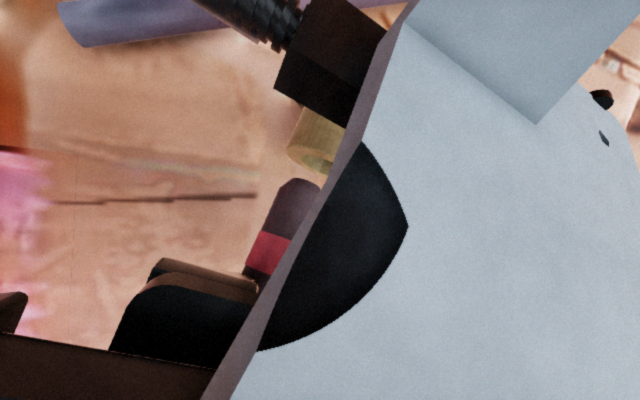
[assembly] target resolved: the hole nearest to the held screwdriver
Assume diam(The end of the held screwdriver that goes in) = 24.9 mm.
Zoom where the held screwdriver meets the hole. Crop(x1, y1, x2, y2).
crop(220, 130, 410, 320)
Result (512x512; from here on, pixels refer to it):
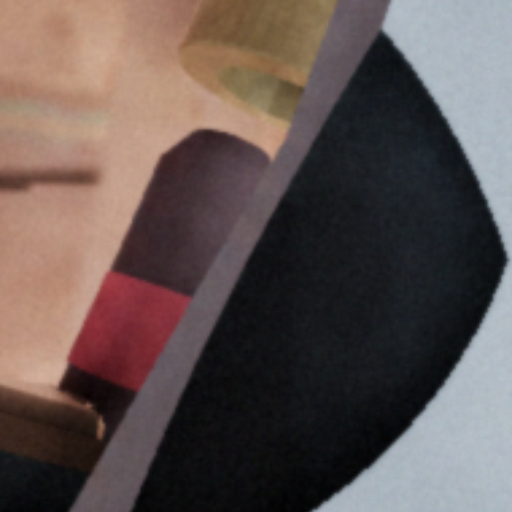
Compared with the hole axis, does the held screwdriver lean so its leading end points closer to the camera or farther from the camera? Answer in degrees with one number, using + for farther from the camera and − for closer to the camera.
5
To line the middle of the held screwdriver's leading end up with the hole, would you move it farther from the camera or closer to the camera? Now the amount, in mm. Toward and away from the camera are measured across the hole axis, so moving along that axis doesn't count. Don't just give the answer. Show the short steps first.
Leading end at (231, 146), hole at (281, 101)
Gap along the axis ≈ 12.7 mm
Pushed straight in, it lands at (256, 87)
Its miss has a component of 2.6 px closer to the camera
Scale that way ≈ 1.37 px/mm
Offset = 2.6 / 1.37 = 1.9 mm
Answer: Farther, 1.9 mm
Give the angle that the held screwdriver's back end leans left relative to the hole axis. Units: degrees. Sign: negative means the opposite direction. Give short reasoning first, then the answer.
Leading end at (231, 146)
30 mm back along its center line: (176, 294)
If it were straight, that would be at (171, 292)
The difference has a component of 6.2 px right
At about 5.42 px/mm, that's 6.2 / 5.42 = 1.1 mm
Its back end leans asin(1.1 / 30) = 2° that way, so its leading end points left
Answer: -2
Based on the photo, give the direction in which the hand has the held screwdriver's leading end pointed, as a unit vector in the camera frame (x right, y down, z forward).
[0.32, -0.92, 0.23]
